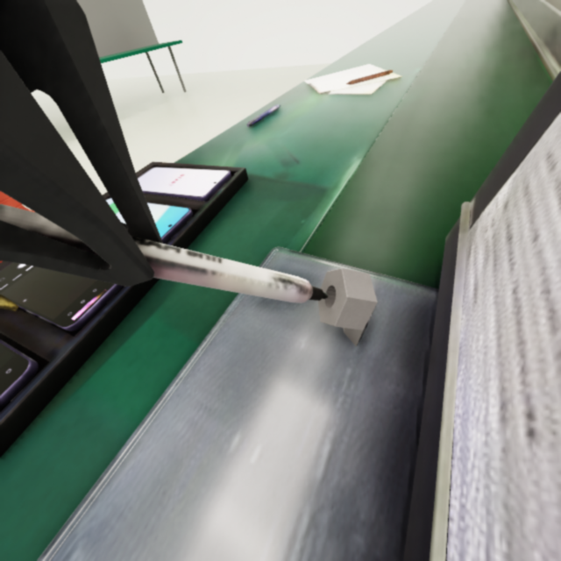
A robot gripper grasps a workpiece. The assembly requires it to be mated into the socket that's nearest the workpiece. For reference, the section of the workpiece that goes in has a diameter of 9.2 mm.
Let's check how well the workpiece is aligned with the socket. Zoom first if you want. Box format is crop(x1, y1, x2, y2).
crop(260, 250, 360, 350)
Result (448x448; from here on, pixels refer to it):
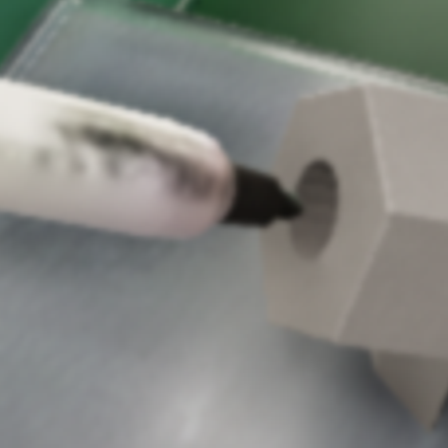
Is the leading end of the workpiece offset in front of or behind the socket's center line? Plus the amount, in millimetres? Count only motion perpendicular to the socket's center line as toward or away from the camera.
3 mm behind
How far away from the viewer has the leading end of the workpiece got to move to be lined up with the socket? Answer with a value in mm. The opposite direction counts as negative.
-3
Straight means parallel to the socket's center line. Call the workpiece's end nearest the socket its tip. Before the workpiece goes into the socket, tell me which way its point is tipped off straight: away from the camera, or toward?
Away
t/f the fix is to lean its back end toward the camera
false
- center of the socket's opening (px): (312, 209)
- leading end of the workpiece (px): (299, 208)
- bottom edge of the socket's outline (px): (304, 261)
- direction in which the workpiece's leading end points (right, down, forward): [0.88, 0.20, 0.44]
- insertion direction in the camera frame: [0.96, 0.17, 0.22]
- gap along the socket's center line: 1 mm
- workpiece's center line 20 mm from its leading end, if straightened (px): (174, 187)
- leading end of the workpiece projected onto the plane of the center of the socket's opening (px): (303, 209)
